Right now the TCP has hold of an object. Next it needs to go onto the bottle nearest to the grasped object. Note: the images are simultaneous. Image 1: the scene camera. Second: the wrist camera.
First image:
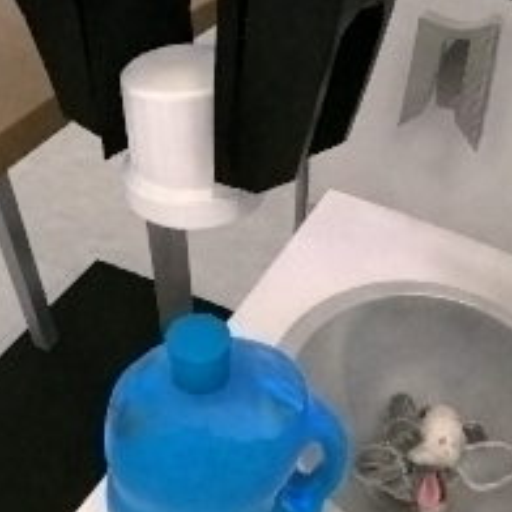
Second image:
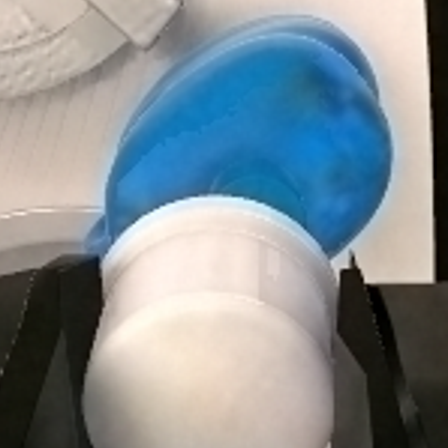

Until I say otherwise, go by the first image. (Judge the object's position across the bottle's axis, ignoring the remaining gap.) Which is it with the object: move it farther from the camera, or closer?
Move it farther from the camera, 5 mm.

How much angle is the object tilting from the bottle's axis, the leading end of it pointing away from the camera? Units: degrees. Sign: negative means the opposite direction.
1.6
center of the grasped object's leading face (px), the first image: (197, 185)
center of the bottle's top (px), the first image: (198, 336)
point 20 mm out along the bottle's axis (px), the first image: (193, 271)
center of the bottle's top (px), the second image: (255, 223)
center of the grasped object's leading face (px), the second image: (215, 314)
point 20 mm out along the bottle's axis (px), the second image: (258, 265)
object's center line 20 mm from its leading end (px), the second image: (210, 396)
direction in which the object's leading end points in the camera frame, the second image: [0.08, -0.06, 0.99]
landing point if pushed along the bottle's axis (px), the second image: (223, 204)
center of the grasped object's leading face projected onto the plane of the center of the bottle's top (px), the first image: (208, 353)
